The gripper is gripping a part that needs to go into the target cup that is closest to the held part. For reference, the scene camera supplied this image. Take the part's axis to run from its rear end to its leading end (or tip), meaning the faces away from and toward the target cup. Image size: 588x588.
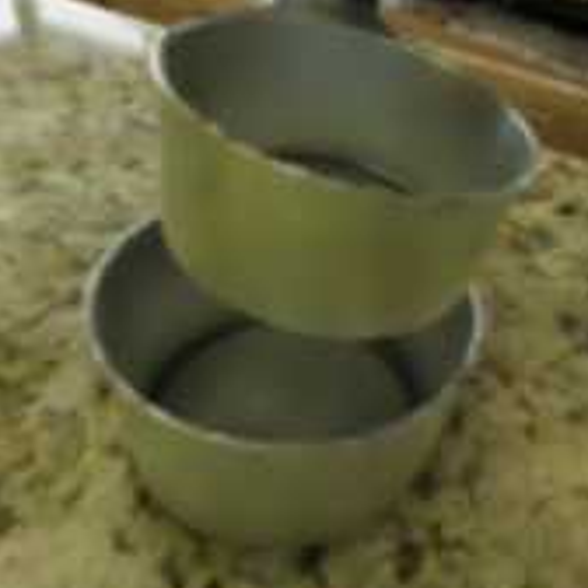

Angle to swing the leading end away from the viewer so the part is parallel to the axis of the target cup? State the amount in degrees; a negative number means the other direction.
1

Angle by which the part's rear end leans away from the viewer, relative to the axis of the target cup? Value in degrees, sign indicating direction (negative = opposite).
1
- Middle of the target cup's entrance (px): [299, 286]
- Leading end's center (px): [326, 233]
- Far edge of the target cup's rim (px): [310, 189]
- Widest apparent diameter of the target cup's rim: 383 px
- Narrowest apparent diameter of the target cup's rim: 251 px
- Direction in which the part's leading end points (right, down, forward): [-0.30, 0.78, 0.55]
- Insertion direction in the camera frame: [-0.19, 0.79, 0.58]
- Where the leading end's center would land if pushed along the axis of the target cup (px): [320, 284]
